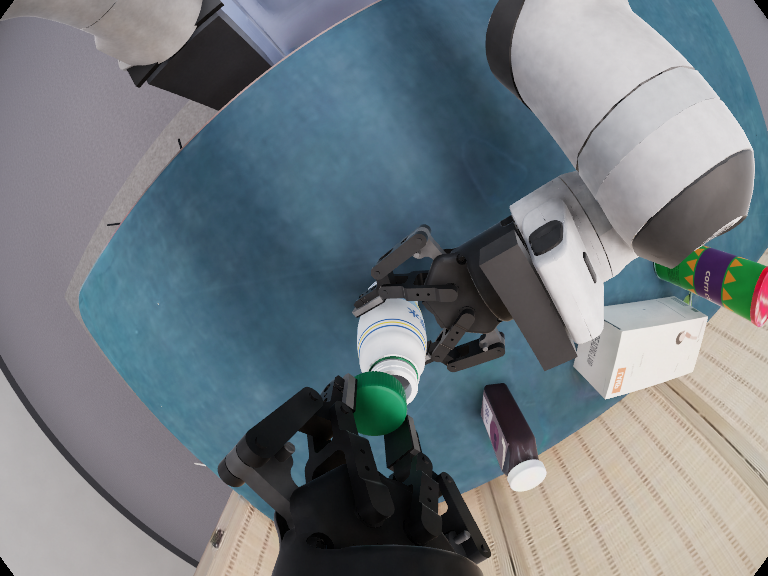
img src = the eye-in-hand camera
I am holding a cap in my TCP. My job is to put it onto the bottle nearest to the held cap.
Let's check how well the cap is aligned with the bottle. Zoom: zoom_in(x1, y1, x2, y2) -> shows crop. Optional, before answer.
zoom_in(320, 330, 470, 480)
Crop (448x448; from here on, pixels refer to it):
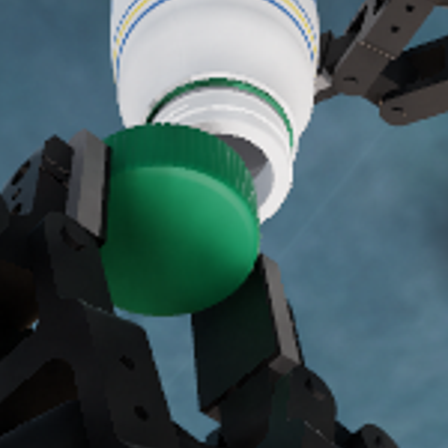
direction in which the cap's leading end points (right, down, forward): [-0.03, -0.26, 0.97]
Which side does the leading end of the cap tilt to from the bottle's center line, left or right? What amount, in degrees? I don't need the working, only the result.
2° left
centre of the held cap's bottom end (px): (162, 202)
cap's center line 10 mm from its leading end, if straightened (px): (160, 229)
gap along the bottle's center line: 12.2 mm
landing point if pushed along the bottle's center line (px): (163, 171)
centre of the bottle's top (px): (218, 180)
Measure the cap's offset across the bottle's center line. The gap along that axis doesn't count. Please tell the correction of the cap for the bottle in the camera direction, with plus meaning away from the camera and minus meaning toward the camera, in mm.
+2.2 mm
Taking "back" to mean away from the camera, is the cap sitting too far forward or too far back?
too far forward
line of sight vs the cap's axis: 34°
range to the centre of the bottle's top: 23.0 cm
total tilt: 3°
